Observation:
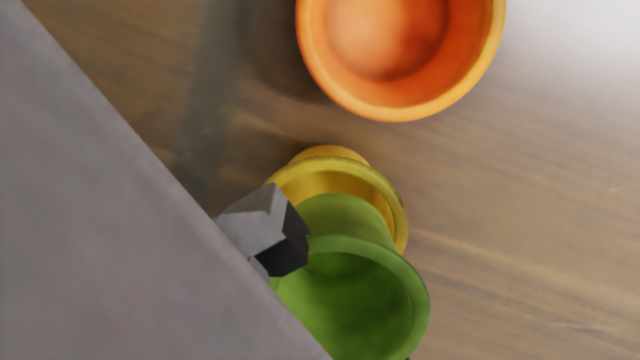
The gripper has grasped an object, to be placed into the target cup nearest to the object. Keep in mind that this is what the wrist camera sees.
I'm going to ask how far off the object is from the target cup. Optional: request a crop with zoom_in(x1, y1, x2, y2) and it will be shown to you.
zoom_in(210, 90, 470, 350)
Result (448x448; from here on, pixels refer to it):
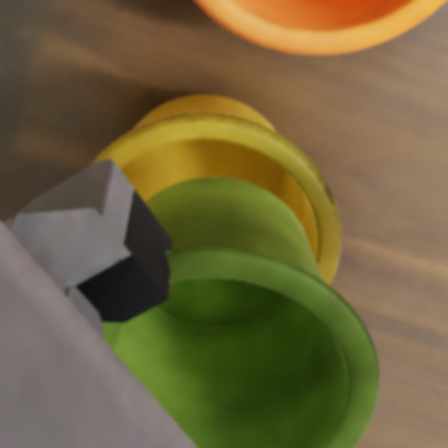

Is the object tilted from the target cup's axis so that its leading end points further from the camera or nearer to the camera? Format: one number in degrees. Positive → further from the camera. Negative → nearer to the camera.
-4.2

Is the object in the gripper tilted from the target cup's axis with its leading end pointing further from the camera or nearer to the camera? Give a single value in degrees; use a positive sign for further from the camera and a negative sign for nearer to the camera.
-4.2

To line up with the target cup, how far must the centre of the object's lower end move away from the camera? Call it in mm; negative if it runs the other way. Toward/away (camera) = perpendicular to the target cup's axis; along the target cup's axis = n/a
+0.1

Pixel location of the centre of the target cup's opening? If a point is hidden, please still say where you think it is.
[202, 248]

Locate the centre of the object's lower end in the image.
[214, 256]

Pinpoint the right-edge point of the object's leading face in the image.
[307, 257]

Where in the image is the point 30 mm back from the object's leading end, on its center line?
[212, 360]

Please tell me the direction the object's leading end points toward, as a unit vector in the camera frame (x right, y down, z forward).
[0.04, -0.43, 0.90]

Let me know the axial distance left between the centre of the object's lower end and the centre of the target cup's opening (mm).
3.3 mm

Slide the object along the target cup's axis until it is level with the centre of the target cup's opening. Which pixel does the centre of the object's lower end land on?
[214, 248]

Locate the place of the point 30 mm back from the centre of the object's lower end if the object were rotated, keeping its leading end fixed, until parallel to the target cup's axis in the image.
[215, 348]

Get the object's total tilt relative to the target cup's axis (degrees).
4.3 deg
